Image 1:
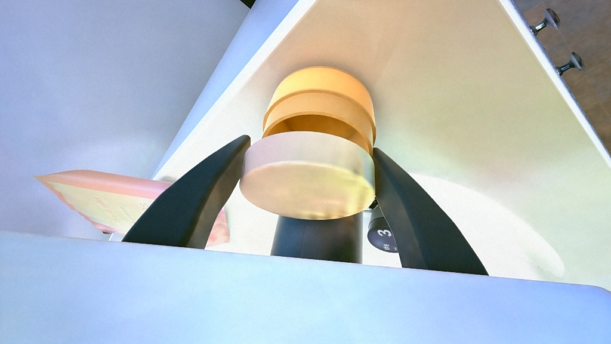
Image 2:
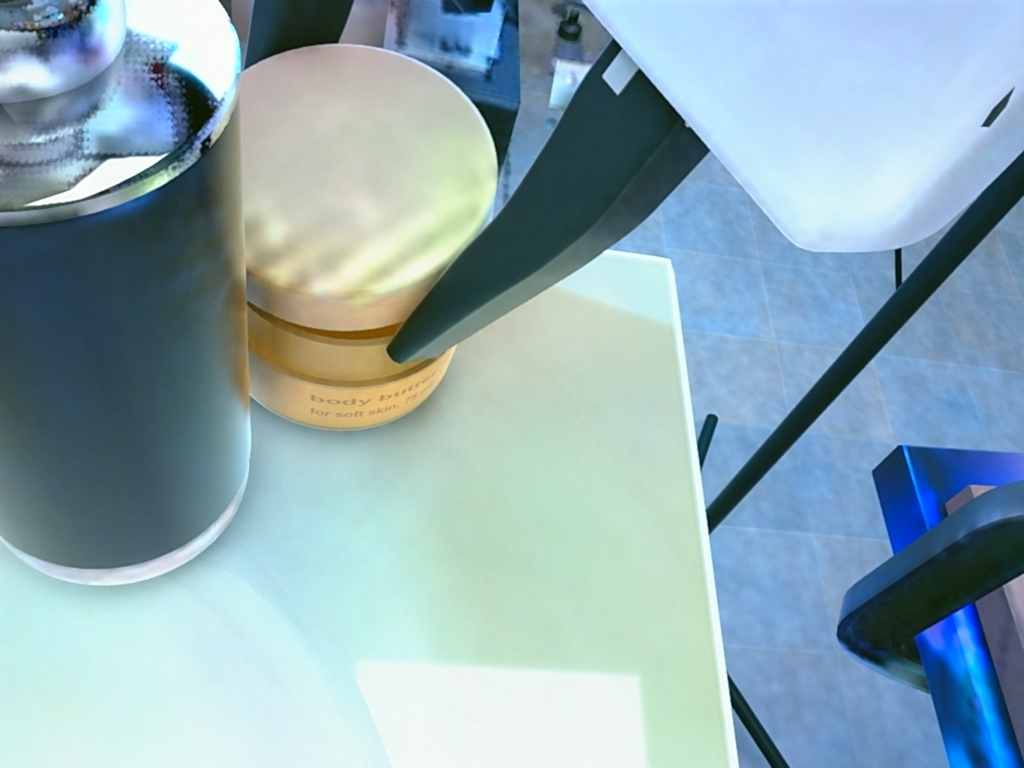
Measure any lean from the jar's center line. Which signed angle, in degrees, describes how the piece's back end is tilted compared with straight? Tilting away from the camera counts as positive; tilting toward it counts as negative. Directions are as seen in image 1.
+10°
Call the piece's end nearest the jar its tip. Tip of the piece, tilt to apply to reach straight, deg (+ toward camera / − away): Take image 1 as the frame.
-10°
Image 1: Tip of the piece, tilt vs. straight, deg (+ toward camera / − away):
10°
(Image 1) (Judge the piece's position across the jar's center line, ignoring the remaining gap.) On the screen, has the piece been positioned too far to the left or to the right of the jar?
It has been positioned too far to the left.
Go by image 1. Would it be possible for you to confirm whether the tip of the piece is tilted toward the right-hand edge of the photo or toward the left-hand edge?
It is tilted toward the left-hand edge.
